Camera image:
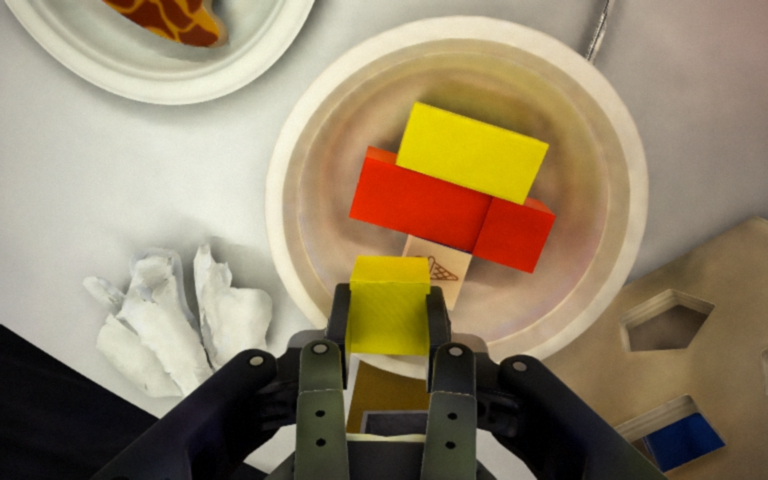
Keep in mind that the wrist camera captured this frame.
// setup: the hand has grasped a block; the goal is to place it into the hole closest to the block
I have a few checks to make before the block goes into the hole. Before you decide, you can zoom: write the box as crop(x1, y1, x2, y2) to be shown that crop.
crop(230, 120, 590, 480)
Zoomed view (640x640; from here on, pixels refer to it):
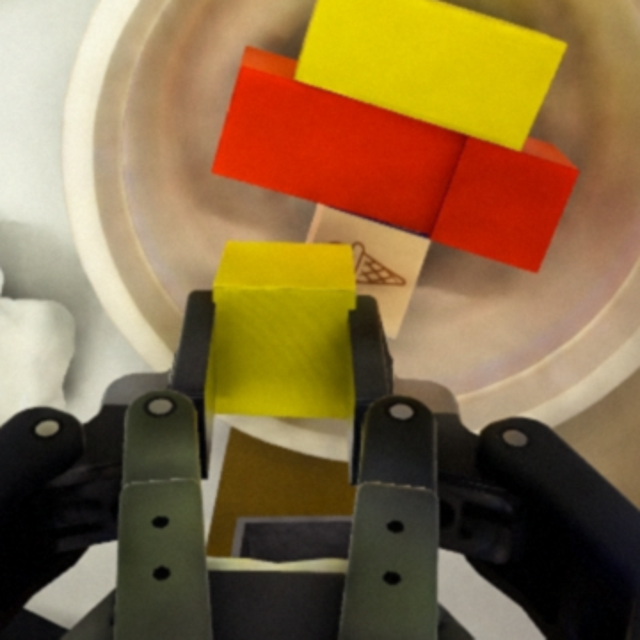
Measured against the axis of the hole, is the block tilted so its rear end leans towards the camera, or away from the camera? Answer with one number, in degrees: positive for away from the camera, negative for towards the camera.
+3
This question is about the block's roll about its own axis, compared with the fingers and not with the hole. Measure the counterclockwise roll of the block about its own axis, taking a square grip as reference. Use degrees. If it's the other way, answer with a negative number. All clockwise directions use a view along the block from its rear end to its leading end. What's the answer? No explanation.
-2
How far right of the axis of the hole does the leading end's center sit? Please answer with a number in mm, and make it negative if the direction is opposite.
-0.3
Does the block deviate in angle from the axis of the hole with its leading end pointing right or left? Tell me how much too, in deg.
5 degrees left
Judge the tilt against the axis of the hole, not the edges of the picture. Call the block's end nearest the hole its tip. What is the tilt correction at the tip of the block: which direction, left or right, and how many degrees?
Right, 5°
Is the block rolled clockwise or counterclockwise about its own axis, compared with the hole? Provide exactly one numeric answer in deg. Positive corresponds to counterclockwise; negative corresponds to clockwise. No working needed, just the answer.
+2
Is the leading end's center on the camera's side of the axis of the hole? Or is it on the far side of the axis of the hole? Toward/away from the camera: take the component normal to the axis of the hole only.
Camera's side
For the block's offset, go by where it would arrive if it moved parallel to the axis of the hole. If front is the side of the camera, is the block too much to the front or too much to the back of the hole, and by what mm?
Too much to the front, 4.1 mm.
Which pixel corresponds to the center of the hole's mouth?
(299, 563)
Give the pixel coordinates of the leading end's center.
(283, 385)
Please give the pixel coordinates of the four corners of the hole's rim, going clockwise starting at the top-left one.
(244, 522), (360, 521), (363, 610), (230, 610)
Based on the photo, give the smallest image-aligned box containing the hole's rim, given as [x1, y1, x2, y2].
[230, 521, 363, 610]
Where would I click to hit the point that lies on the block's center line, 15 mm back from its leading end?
(285, 325)
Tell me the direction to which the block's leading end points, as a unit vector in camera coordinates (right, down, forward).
[-0.02, 0.96, 0.29]
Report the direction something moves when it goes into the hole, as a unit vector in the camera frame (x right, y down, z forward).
[0.07, 0.93, 0.35]
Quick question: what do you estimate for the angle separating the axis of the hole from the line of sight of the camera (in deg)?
49
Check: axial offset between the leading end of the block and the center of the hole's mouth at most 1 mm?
No
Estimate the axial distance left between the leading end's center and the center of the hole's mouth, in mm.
55.1
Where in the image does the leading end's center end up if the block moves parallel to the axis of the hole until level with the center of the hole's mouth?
(299, 574)
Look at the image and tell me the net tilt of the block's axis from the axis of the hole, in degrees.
6
